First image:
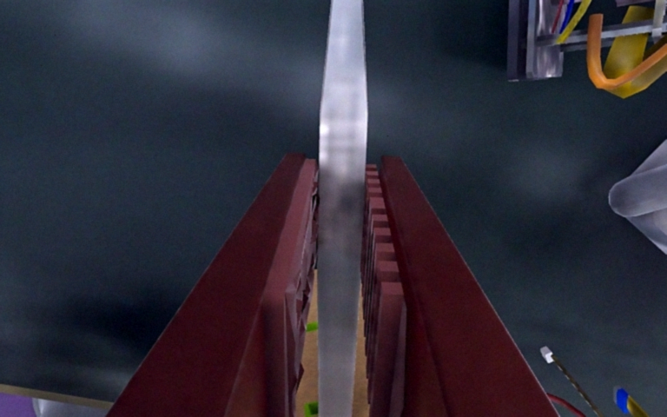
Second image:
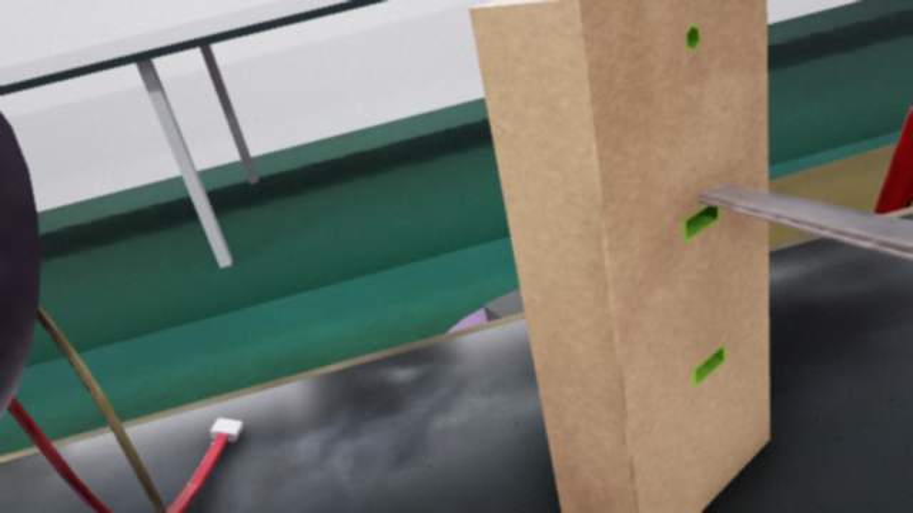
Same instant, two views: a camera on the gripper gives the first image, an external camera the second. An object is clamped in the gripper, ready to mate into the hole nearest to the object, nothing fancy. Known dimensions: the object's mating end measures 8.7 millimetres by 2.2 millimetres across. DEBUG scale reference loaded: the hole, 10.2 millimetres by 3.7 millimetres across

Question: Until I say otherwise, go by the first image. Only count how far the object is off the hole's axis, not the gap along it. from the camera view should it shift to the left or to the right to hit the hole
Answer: to the left
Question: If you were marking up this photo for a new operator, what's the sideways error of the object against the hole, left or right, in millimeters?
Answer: Right, 1.5 mm
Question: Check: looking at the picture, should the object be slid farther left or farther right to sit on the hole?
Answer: Farther left
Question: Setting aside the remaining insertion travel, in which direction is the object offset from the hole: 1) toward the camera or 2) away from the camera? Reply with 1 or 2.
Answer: 1
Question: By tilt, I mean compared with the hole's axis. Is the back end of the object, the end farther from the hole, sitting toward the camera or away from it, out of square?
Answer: Toward the camera
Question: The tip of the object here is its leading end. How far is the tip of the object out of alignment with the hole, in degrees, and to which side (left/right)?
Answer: 10 degrees, left
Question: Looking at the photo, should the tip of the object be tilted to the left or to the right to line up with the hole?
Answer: To the right.
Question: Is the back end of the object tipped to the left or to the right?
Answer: right
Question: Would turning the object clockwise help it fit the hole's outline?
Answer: No.
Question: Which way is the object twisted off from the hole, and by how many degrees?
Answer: Clockwise, 9°
